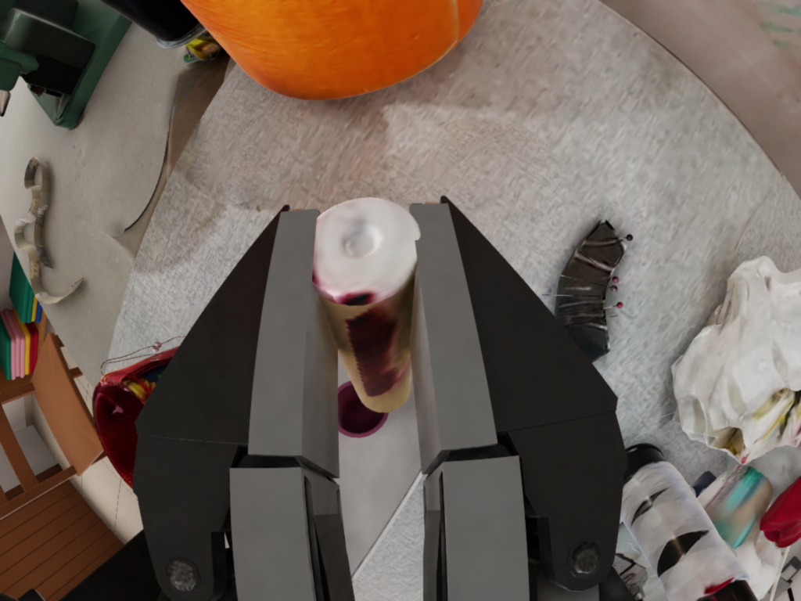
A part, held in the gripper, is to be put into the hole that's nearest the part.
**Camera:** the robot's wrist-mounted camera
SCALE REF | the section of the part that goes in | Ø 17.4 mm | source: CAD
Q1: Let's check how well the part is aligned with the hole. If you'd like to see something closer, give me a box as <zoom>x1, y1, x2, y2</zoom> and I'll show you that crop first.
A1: <zoom>280, 260, 510, 490</zoom>
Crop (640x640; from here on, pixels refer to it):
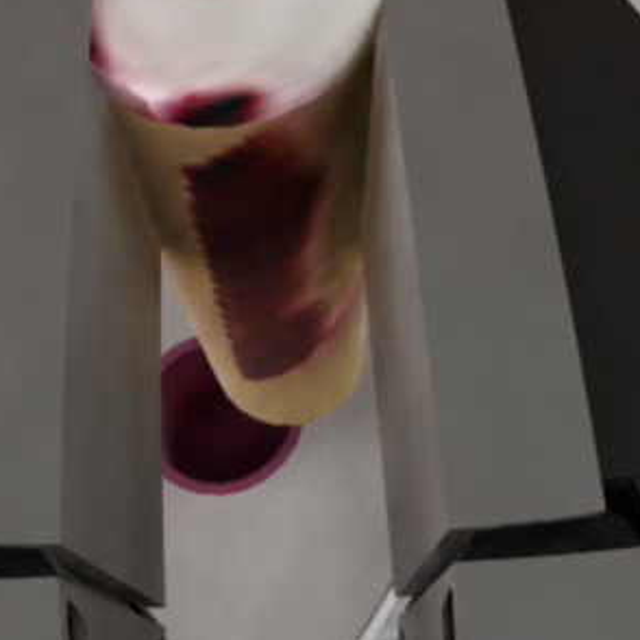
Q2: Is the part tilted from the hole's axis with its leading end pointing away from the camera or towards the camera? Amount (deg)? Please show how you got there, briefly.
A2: If it were straight, the part would be seen about 22° from end-on
It's seen about 17° from end-on
Its rear end leans 22 - 17 = 5° towards the camera, so its leading end points away from the camera
Final answer: 5° away
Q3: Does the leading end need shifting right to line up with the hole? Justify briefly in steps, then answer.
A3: Leading end at (288, 353), hole at (218, 411)
Gap along the axis ≈ 16.0 mm
Pushed straight in, it lands at (296, 398)
Its miss has a component of 78.9 px right
Scale that way ≈ 7.75 px/mm
Offset = 78.9 / 7.75 = 10.2 mm
Final answer: No
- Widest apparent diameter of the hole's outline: 147 px
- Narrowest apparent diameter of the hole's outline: 138 px
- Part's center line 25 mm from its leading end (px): (275, 276)
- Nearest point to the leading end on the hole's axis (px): (200, 368)
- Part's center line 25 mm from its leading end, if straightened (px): (271, 254)
